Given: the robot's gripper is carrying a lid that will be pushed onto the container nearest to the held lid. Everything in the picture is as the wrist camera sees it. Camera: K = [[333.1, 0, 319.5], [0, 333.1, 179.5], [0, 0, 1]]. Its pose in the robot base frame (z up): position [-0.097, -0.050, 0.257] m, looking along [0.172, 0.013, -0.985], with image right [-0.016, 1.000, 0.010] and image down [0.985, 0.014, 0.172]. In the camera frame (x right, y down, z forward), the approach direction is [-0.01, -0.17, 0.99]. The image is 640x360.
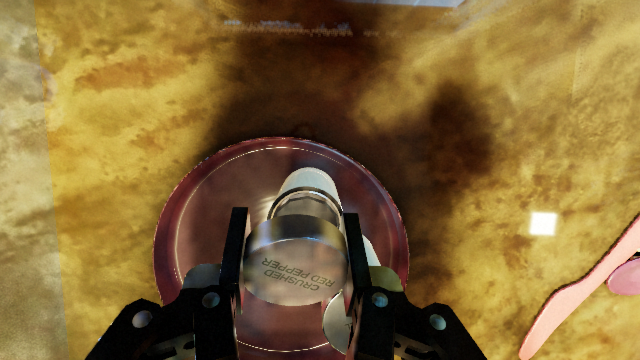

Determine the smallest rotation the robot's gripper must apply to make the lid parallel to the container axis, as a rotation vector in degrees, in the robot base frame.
[3, -28, 0]

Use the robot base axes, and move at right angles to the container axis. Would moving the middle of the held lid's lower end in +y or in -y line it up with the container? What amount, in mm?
3.1 mm +y

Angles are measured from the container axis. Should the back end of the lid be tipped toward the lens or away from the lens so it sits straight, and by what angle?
Toward the lens, 27°

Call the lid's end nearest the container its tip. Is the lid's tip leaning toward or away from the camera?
It's leaning toward the camera.

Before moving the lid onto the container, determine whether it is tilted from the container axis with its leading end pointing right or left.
Left

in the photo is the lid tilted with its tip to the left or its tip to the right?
left

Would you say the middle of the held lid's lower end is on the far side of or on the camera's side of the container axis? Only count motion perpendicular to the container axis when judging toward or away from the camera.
Camera's side

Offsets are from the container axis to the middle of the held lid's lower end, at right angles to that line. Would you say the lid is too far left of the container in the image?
Yes

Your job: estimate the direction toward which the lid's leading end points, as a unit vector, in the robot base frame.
[-0.46, -0.06, -0.88]

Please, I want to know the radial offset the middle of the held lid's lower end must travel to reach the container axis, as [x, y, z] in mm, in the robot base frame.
[1.8, 3.1, 0.0]
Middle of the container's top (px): [305, 231]
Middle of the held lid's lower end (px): [295, 251]
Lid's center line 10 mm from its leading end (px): [295, 270]
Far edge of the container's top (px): [301, 265]
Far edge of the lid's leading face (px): [289, 282]
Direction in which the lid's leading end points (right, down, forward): [-0.06, -0.61, 0.79]
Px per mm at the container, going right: 1.9
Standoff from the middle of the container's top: 31.4 mm
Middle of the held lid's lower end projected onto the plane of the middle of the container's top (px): [299, 227]
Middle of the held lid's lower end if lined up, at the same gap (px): [303, 255]
